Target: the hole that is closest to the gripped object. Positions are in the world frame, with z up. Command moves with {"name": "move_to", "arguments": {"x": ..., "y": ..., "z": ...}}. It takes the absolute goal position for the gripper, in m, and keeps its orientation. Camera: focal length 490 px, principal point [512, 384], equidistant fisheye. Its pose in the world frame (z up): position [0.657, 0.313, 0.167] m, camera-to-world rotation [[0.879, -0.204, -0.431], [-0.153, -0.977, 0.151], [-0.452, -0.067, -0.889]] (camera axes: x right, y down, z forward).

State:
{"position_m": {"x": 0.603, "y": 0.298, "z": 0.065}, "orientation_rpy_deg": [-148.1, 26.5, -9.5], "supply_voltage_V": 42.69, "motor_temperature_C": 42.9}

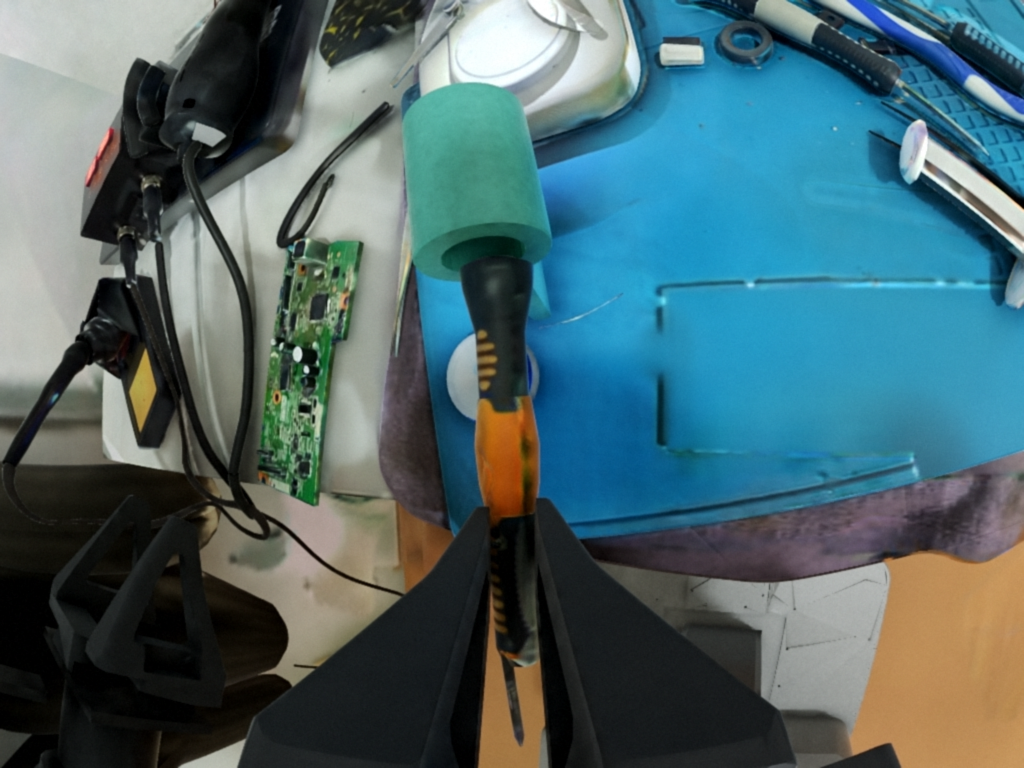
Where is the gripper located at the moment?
{"x": 0.603, "y": 0.298, "z": 0.065}

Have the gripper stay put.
{"name": "move_to", "arguments": {"x": 0.603, "y": 0.298, "z": 0.065}}
